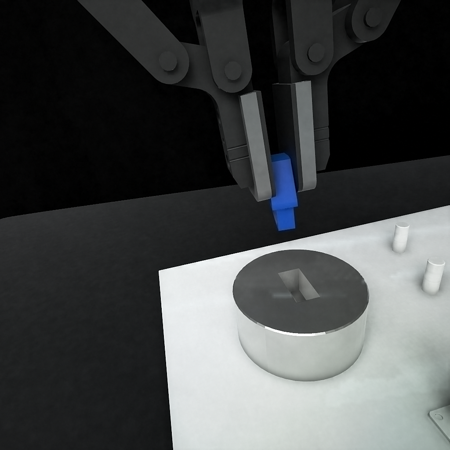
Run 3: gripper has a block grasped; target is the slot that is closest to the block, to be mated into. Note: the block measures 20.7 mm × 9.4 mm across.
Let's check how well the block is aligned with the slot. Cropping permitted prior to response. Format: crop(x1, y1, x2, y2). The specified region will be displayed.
crop(180, 90, 420, 330)
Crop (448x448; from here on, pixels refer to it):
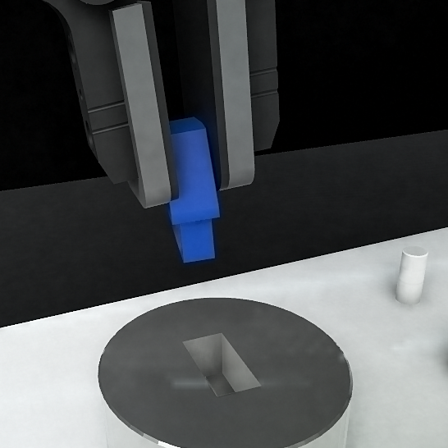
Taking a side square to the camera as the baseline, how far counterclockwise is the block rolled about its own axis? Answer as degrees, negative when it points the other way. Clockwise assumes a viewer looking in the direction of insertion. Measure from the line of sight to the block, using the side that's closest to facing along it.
6
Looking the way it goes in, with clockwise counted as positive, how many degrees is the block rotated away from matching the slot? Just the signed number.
+12
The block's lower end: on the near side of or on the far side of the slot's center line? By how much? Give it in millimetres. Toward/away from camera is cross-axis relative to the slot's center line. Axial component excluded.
2 mm to the near side
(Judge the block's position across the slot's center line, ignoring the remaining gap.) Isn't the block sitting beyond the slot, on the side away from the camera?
No
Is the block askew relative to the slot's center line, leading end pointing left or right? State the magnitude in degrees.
4 degrees right
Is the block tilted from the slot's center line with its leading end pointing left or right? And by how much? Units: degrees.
4 degrees right
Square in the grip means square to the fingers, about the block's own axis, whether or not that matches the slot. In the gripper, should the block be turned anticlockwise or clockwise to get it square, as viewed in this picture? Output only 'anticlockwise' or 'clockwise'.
anticlockwise
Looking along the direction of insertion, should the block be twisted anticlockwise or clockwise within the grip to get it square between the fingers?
anticlockwise
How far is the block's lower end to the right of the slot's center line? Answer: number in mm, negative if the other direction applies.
-6
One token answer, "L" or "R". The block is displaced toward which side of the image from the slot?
L
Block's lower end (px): [192, 241]
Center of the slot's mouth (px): [219, 362]
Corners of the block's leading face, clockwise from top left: [172, 227], [199, 222], [215, 258], [183, 262]
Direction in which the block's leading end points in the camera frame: [0.18, 0.88, 0.44]
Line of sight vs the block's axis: 63 degrees
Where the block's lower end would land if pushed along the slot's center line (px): [196, 366]
